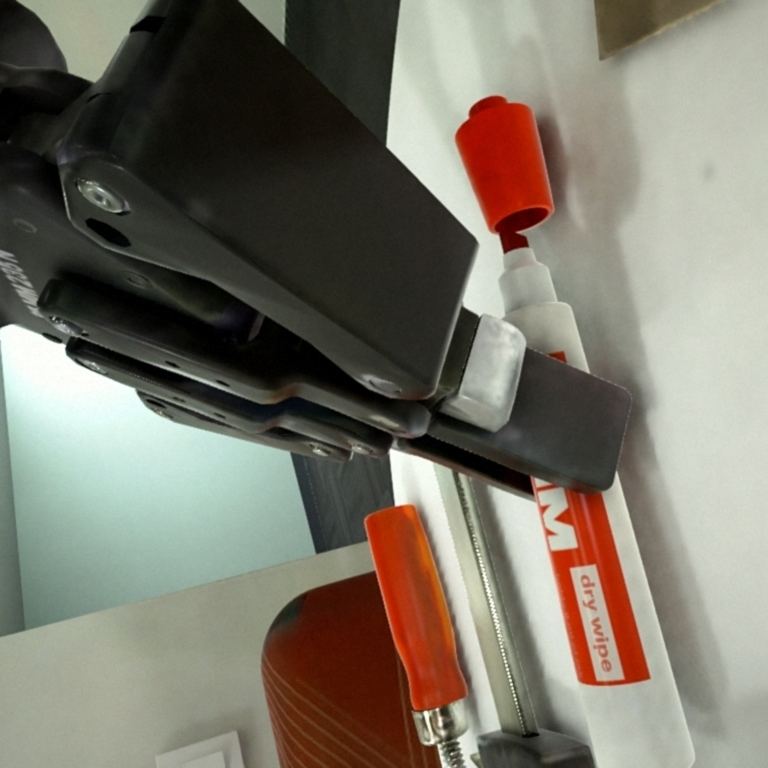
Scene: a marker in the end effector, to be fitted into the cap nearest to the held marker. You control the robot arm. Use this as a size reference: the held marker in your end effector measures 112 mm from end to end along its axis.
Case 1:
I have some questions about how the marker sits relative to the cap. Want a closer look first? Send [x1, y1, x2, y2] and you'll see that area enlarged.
[400, 160, 600, 360]
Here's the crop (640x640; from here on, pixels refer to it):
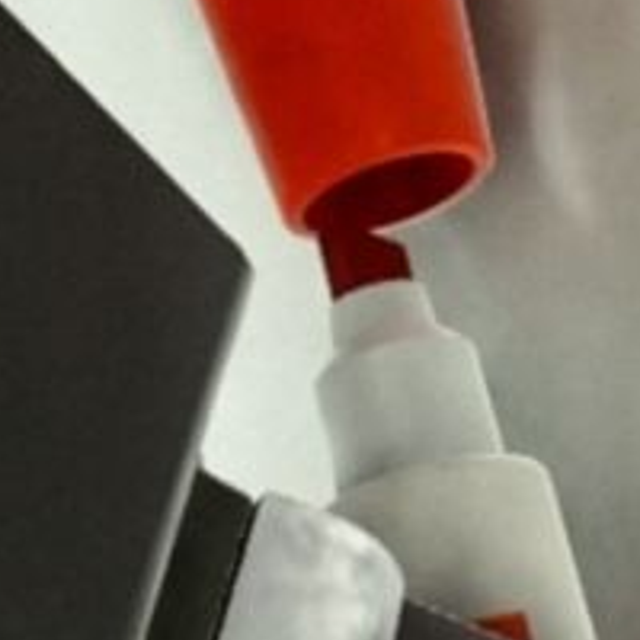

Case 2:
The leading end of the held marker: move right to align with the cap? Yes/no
Yes

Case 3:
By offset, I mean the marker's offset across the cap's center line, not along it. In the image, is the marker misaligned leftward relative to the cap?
Yes

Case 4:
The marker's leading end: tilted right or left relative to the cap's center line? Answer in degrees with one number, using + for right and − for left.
+2

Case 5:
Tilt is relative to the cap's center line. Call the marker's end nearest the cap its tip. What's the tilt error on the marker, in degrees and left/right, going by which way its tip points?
2° right

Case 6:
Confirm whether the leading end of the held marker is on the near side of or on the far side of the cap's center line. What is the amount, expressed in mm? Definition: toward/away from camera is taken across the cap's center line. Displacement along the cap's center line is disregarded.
1.7 mm to the far side

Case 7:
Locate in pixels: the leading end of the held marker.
[344, 226]

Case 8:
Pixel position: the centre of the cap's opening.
[388, 193]

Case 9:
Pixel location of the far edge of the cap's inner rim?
[395, 223]

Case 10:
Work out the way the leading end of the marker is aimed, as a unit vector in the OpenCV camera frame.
[-0.20, -0.96, 0.20]

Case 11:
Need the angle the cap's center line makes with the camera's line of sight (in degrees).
70

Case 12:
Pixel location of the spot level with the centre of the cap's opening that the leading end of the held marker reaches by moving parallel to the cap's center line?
[342, 218]
